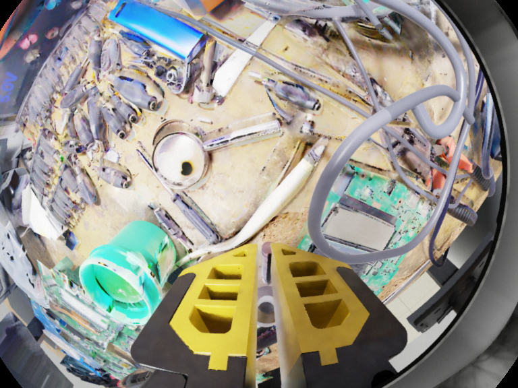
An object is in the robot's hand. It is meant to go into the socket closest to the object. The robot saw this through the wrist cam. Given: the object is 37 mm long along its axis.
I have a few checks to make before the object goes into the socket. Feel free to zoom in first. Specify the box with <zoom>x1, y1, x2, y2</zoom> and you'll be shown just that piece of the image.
<zoom>200, 230, 300, 330</zoom>
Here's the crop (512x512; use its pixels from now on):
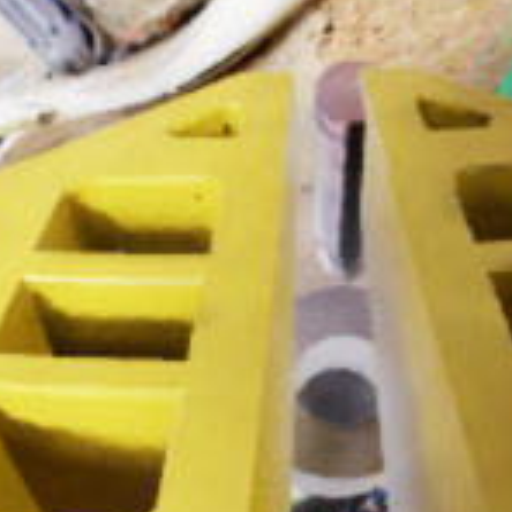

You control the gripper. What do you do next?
Tilt the object's back end 10° toward the bottom of the picture, pivoting on its leading end. Shift the object 9.3 mm toward the bottom of the picture. Then push it straight in.

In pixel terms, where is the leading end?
[346, 277]

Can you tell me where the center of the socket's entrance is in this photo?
[343, 380]

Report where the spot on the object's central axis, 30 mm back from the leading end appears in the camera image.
[352, 133]

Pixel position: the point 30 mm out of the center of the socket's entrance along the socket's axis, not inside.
[353, 327]

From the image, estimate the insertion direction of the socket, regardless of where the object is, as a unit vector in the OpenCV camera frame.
[0.00, 0.65, 0.76]

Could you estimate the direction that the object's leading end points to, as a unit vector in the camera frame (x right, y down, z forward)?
[0.01, 0.77, 0.64]

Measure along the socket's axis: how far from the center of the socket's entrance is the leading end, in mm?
Can't tell exactly from nearly end-on: about 3 to 18 mm. A side view would help.

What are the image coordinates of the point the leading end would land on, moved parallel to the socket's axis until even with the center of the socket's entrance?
[342, 309]

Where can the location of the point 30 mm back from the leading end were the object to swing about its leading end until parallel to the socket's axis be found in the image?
[358, 186]
